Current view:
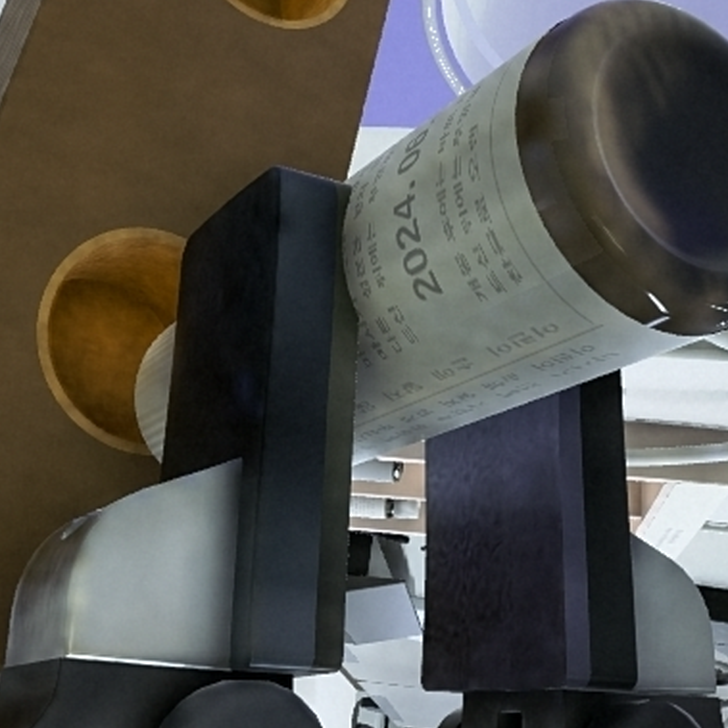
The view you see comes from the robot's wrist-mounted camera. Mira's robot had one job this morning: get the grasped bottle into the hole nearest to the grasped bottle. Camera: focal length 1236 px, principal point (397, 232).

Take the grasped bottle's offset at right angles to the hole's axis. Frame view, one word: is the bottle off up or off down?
down
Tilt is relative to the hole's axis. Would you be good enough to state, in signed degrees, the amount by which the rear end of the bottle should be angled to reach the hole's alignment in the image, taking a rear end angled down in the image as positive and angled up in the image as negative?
+3.4°
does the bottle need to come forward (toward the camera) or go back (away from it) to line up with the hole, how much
forward, 2.4 mm
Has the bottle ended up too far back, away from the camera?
Yes
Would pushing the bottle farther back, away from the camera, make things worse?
Yes
